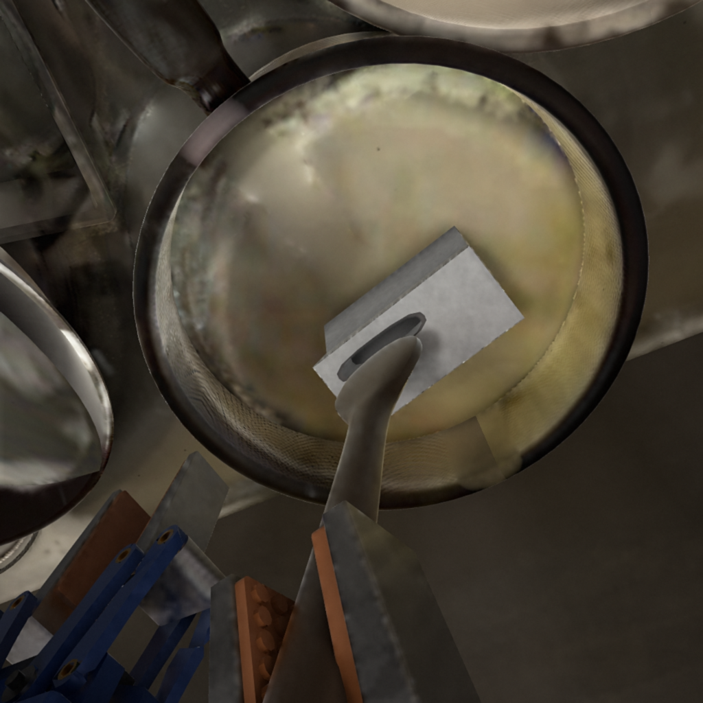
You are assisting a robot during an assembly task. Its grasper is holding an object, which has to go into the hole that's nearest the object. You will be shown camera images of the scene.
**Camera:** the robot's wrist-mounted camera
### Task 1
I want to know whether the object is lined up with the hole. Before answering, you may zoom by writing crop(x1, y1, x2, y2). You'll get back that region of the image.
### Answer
crop(290, 230, 540, 480)
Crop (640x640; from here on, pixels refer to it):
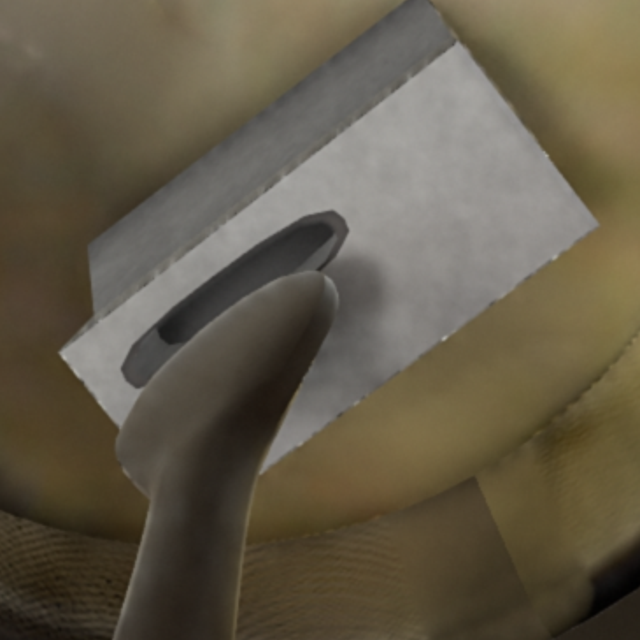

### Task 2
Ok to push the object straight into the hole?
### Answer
Not yet. Tilt the object's tail end 2.2° left and 3.3° toward the top of the picture, pivoting on its leading end. Move the object 1.0 mm left and 2.2 mm toward the top of the picture. Then guide it straight in.
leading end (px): (236, 319)
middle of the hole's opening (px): (232, 301)
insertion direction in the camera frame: [0.14, -0.18, 0.97]
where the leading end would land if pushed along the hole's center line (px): (238, 314)
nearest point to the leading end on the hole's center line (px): (230, 305)
